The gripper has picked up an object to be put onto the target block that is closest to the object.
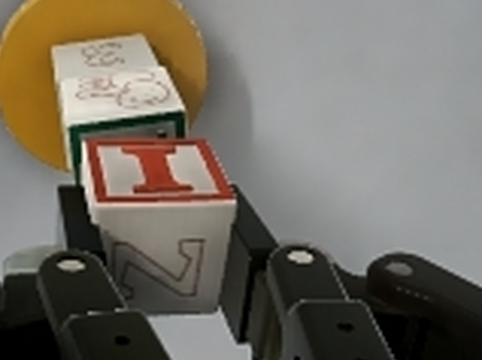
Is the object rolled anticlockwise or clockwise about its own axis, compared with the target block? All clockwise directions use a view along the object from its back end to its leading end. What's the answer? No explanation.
Clockwise
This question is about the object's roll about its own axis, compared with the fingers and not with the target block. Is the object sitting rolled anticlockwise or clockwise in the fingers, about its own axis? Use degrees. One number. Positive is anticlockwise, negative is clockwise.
0.3
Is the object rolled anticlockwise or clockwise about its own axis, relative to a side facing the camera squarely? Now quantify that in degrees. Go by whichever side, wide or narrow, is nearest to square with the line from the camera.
Clockwise, 17.9 degrees
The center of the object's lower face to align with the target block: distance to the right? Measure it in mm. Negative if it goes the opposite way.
-1
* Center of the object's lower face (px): x=140, y=192
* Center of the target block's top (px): x=131, y=169
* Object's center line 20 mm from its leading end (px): x=153, y=237
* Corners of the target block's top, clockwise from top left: x=64, y=124, x=186, y=107, x=191, y=210, x=78, y=226
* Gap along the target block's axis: 8 mm
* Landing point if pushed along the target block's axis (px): x=136, y=176
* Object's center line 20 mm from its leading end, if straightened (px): x=153, y=237
